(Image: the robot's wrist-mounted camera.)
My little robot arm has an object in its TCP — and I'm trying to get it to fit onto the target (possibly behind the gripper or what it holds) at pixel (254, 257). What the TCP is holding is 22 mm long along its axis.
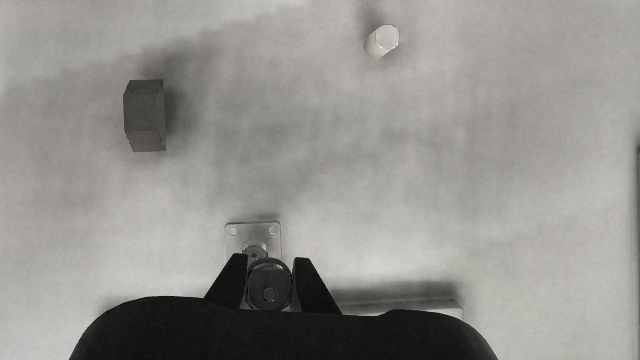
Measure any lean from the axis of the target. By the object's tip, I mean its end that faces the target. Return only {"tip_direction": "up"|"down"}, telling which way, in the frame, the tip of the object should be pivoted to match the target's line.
{"tip_direction": "up"}

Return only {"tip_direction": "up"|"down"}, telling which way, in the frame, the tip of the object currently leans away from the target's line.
{"tip_direction": "down"}

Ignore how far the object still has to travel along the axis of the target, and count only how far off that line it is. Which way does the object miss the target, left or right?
right

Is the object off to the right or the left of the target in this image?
The right

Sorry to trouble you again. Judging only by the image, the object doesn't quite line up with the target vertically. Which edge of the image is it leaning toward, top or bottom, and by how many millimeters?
Bottom, 6 mm

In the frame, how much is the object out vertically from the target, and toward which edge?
6 mm, toward the bottom edge
